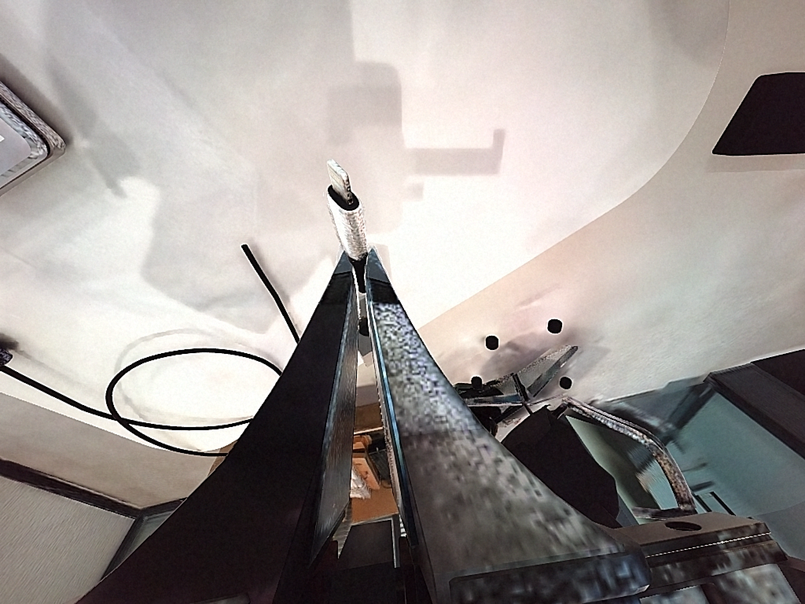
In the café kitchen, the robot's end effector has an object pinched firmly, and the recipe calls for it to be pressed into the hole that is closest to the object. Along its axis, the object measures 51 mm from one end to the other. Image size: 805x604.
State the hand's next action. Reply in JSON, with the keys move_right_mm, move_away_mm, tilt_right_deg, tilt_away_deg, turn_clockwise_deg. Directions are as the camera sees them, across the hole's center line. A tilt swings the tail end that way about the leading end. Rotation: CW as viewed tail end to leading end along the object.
{"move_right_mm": -2.1, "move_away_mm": -4.6, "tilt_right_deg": 0, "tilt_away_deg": -1, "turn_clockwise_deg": 0}
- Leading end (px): (363, 288)
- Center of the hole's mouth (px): (367, 325)
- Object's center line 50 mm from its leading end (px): (337, 171)
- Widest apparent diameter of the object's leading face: 12 px
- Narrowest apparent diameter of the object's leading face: 10 px
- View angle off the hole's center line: 21°
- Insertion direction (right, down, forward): [-0.04, 0.43, 0.90]
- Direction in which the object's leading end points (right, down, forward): [-0.03, 0.43, 0.90]
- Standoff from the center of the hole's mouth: 27.9 mm
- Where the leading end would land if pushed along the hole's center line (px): (369, 315)
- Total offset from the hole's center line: 5.1 mm
